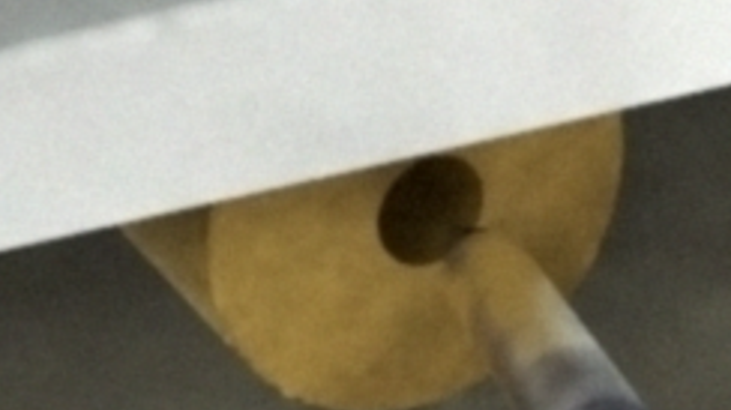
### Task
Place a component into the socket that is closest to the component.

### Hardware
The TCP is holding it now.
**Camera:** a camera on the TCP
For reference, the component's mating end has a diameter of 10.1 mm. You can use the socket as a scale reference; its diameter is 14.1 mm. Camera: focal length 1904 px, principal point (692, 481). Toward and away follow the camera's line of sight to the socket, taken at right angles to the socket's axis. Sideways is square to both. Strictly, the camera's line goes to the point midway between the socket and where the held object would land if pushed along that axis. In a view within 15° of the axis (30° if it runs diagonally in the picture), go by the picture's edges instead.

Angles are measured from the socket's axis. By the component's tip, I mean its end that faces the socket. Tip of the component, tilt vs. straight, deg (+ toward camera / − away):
-22°
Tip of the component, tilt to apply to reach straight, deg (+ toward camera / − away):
22°
